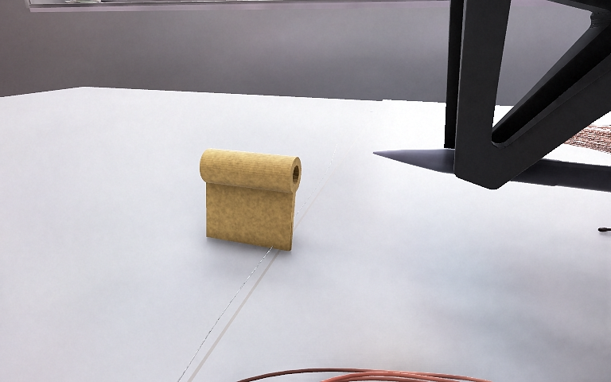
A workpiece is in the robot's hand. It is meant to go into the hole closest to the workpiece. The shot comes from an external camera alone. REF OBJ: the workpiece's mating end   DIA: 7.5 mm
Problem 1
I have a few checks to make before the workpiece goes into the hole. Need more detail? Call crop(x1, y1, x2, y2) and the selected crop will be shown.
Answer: crop(240, 20, 460, 240)
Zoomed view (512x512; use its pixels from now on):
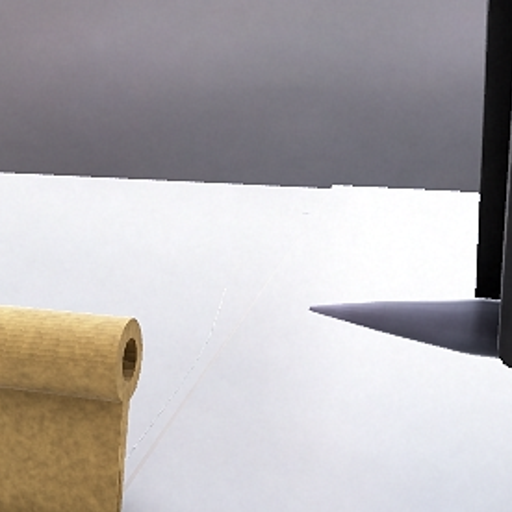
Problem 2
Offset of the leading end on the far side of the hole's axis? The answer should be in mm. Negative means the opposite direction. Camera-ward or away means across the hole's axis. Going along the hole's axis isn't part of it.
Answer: -4.2
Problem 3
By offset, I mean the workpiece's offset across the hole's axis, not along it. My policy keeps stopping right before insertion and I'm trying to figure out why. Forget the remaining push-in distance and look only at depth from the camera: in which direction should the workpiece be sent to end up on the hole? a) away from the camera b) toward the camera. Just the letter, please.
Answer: a
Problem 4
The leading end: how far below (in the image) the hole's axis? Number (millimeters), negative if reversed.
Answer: -12.0
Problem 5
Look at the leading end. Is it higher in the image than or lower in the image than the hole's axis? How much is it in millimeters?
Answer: Higher, 12.0 mm
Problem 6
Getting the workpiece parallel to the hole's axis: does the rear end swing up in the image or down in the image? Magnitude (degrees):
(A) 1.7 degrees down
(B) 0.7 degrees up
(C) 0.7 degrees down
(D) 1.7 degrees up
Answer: D
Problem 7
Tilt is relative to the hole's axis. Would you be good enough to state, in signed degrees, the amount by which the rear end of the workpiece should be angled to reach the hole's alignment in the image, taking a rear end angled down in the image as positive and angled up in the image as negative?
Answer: -1.7°
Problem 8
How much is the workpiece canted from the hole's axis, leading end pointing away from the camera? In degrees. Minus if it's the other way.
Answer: 2.3
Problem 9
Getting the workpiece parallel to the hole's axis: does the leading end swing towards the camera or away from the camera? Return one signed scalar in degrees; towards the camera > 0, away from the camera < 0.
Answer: 2.3
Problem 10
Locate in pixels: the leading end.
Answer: [309, 308]
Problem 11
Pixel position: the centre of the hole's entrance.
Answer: [129, 360]
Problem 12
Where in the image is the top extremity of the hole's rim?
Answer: [132, 337]
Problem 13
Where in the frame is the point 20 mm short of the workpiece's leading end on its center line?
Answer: [437, 322]
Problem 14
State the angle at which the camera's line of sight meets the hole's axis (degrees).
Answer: 72.5 degrees
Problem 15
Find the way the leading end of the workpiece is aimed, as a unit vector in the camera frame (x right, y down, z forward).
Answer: [-0.94, -0.15, 0.30]
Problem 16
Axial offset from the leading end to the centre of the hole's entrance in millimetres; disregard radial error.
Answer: 31.1 mm
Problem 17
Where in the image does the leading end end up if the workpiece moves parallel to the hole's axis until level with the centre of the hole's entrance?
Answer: [129, 292]
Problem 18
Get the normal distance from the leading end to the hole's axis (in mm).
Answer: 12.7 mm
